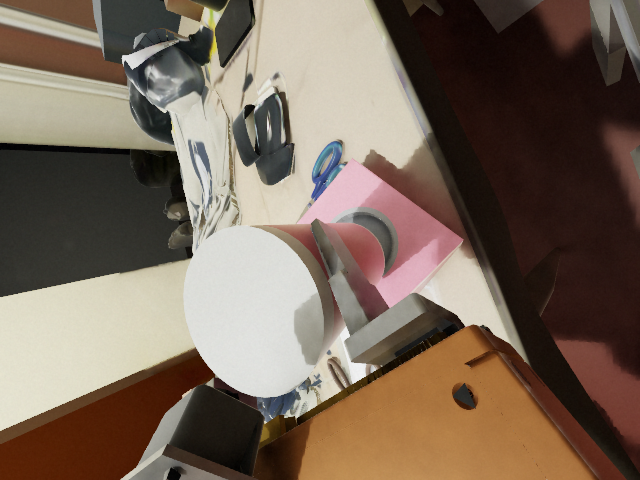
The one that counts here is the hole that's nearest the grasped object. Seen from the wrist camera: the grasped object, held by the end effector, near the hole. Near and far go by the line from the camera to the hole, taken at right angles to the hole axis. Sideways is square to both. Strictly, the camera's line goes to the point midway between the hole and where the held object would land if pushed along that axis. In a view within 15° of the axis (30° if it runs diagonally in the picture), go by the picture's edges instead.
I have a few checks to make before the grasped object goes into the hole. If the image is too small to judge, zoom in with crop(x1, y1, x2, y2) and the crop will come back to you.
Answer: crop(180, 100, 460, 380)
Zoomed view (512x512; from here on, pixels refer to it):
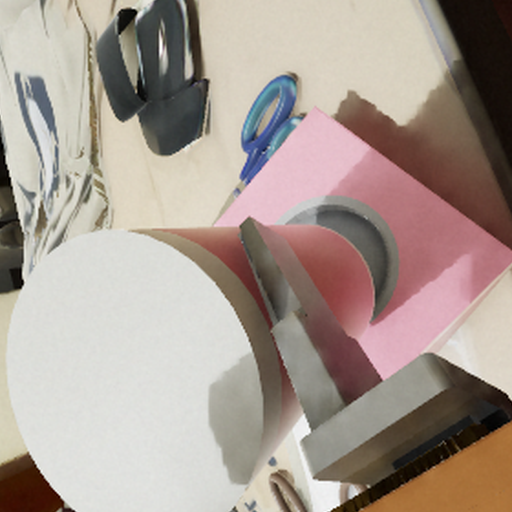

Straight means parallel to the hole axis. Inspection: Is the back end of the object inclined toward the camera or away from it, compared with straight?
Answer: The back end is inclined 7° toward the camera.

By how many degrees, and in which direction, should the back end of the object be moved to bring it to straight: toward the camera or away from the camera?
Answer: 7°, away from the camera

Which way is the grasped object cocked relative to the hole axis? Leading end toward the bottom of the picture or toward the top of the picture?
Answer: up

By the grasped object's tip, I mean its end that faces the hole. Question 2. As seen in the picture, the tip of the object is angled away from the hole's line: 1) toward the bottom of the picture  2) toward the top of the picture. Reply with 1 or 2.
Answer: 2

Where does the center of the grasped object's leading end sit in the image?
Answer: (304, 293)

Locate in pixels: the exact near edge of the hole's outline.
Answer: (383, 289)

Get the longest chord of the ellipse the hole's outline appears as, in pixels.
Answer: 125

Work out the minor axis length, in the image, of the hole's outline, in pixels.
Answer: 119

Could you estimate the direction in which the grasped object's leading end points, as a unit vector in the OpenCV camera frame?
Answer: [0.39, -0.07, 0.92]

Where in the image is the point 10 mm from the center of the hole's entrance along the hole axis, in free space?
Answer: (319, 262)

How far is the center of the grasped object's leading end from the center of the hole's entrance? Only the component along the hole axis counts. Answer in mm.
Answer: Can't tell exactly at this size: probably 23 to 53 mm. A closer look would help.

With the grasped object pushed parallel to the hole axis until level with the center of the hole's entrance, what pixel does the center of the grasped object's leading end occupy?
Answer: (320, 298)

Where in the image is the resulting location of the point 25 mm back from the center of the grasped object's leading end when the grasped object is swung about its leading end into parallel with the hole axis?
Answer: (288, 288)
